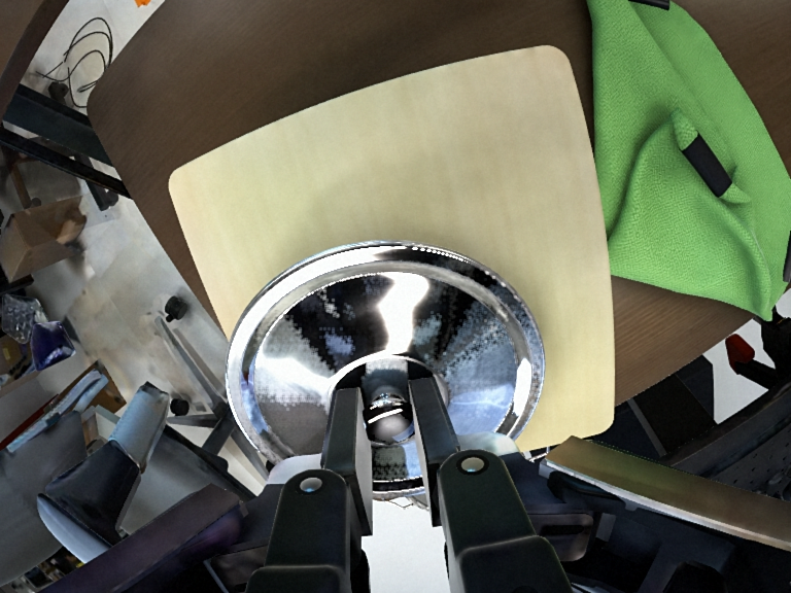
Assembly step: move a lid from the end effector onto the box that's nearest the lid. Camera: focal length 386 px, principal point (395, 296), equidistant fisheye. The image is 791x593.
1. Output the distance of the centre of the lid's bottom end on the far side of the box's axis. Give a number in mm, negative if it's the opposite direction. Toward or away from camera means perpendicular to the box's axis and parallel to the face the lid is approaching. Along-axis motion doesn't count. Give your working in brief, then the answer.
Leading end at (387, 397), box at (403, 313)
Gap along the axis ≈ 28.1 mm
Pushed straight on, it lands at (398, 352)
Its miss has a component of 38.6 px away from the camera
Scale that way ≈ 2.52 px/mm
Offset = 38.6 / 2.52 = 15.3 mm
So: 15.3
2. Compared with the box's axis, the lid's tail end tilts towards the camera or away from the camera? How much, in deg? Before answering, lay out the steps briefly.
Leading end at (387, 397)
10 mm back along its center line: (389, 420)
If it were straight, that would be at (382, 418)
The difference has a component of 0.6 px away from the camera
At about 2.71 px/mm, that's 0.6 / 2.71 = 0.2 mm
Its tail end leans asin(0.2 / 10) = 1° that way, so its leading end points towards the camera
So: Away, 1 degree
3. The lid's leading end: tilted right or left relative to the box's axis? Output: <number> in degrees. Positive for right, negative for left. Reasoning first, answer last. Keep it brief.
Leading end at (387, 397)
10 mm back along its center line: (389, 420)
If it were straight, that would be at (382, 418)
The difference has a component of 7.1 px right
At about 3.61 px/mm, that's 7.1 / 3.61 = 2.0 mm
Its tail end leans asin(2.0 / 10) = 12° that way, so its leading end points left
So: -12
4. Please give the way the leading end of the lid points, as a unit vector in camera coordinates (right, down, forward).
[-0.07, -0.42, 0.91]
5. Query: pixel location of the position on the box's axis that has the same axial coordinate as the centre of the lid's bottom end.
(393, 354)
